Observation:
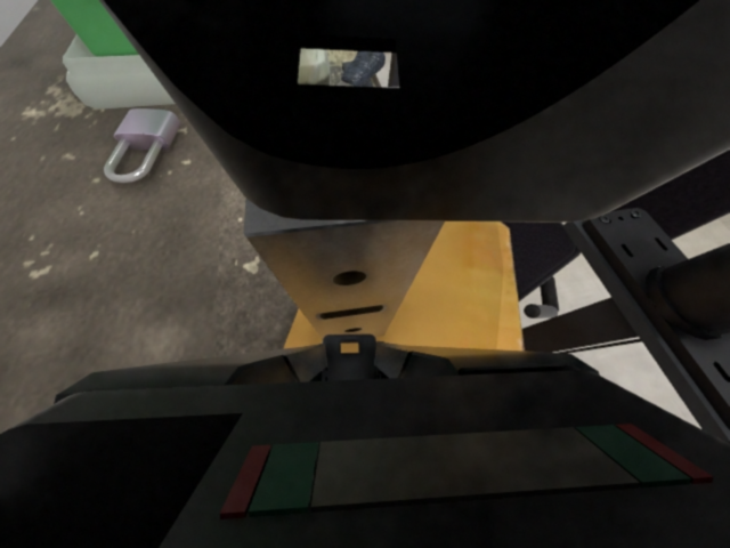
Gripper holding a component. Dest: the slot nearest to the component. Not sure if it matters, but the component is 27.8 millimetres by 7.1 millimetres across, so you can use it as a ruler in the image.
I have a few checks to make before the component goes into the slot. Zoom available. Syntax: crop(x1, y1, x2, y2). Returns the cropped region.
crop(290, 240, 430, 380)
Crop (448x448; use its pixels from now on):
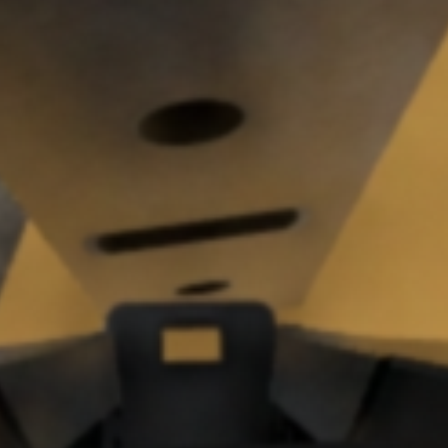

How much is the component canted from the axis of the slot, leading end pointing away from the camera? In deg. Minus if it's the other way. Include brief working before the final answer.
If it were straight, the component would be seen about 79° from end-on
It's seen about 81° from end-on
Its back end leans 81 - 79 = 2° farther from the camera, so its leading end points closer to the camera
Answer: -2

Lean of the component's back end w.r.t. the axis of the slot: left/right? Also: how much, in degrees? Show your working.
Leading end at [190, 300]
10 mm back along its center line: [192, 374]
If it were straight, that would be at [200, 373]
The difference has a component of 7.7 px left
At about 7.29 px/mm, that's 7.7 / 7.29 = 1.1 mm
Its back end leans asin(1.1 / 10) = 6° that way, so its leading end points right
Answer: 6° left

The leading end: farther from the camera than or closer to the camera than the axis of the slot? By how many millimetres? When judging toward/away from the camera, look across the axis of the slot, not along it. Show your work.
Leading end at [190, 300], slot at [198, 232]
Gap along the axis ≈ 12.2 mm
Pushed straight in, it lands at [180, 219]
Its miss has a component of 15.0 px closer to the camera
Scale that way ≈ 1.86 px/mm
Offset = 15.0 / 1.86 = 8.1 mm
Answer: 8.1 mm closer

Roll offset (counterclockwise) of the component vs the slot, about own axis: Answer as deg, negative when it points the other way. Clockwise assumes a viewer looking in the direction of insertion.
-10

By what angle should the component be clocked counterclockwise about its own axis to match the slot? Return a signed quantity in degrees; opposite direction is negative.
10
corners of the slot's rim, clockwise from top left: [90, 236], [302, 206], [295, 228], [101, 255]
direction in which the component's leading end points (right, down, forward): [-0.04, -0.92, 0.38]
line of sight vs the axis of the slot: 74°
